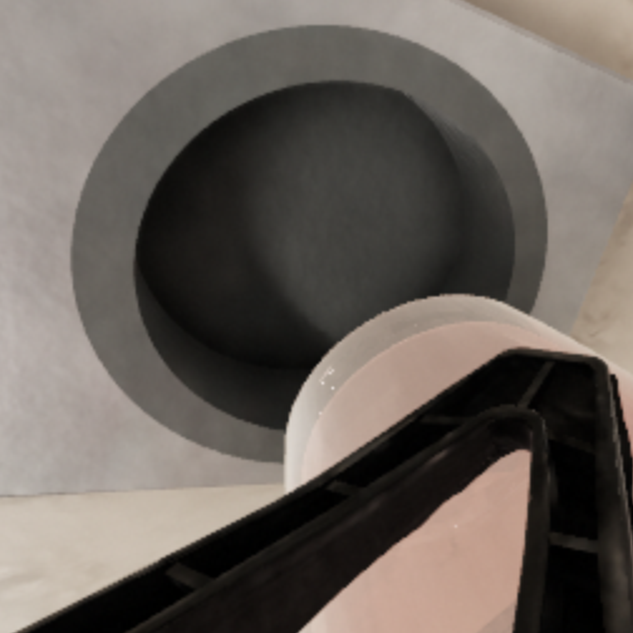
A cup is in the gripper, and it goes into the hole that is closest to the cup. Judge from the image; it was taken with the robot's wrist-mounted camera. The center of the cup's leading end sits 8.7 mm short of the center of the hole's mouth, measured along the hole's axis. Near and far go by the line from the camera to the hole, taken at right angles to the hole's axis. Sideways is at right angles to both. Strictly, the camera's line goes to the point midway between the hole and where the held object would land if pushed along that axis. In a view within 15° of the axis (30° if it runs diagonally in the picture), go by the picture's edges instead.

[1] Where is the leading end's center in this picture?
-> (428, 414)

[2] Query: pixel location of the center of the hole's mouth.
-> (352, 279)

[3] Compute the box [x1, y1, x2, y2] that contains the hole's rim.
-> [135, 81, 513, 432]

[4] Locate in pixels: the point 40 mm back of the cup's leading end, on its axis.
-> (513, 547)

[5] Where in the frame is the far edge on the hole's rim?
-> (431, 395)

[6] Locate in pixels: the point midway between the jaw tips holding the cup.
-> (603, 548)

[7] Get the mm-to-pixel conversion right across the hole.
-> 5.1

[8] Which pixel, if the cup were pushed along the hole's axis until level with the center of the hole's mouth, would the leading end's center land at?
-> (414, 393)

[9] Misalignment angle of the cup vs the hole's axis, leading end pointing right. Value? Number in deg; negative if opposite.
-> 1

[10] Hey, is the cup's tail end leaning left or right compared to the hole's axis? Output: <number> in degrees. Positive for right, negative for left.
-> -1

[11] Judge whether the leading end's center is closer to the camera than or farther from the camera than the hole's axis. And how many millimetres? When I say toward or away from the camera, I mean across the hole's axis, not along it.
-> Farther, 33 mm

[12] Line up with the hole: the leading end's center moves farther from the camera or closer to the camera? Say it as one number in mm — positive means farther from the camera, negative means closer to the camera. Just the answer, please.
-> -33
